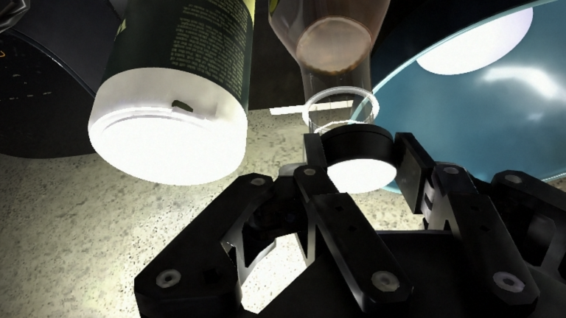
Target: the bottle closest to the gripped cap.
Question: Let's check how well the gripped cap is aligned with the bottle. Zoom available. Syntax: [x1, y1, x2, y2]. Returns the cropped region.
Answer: [270, 70, 440, 240]
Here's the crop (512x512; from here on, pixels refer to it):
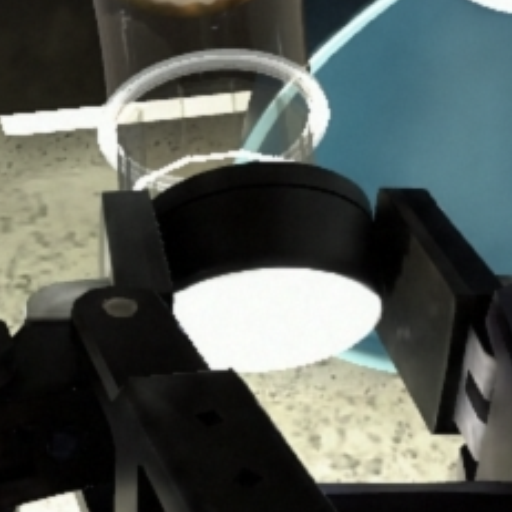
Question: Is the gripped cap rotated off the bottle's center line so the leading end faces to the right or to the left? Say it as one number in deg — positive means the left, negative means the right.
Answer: 1
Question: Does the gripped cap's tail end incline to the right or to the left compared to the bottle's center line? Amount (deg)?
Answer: 1° right
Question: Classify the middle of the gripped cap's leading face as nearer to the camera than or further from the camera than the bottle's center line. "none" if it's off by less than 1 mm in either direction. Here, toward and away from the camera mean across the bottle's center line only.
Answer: Further
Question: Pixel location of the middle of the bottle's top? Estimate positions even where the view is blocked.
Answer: (219, 209)
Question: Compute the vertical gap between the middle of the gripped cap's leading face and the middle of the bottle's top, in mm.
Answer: 3.0
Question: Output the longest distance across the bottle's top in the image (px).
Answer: 202
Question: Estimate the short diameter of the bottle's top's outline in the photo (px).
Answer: 106
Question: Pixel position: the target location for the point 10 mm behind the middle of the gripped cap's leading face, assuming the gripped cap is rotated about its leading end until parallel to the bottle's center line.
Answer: (255, 280)
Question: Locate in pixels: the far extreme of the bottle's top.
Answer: (225, 258)
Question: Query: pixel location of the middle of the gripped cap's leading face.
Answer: (249, 227)
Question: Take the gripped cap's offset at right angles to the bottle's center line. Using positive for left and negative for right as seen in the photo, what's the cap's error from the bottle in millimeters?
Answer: -4.6 mm
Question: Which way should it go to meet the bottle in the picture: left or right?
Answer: Left
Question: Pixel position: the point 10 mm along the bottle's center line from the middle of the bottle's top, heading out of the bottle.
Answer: (224, 262)
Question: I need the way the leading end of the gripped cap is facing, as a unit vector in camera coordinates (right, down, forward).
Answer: [-0.01, -0.86, 0.51]
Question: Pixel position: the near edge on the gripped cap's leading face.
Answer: (243, 158)
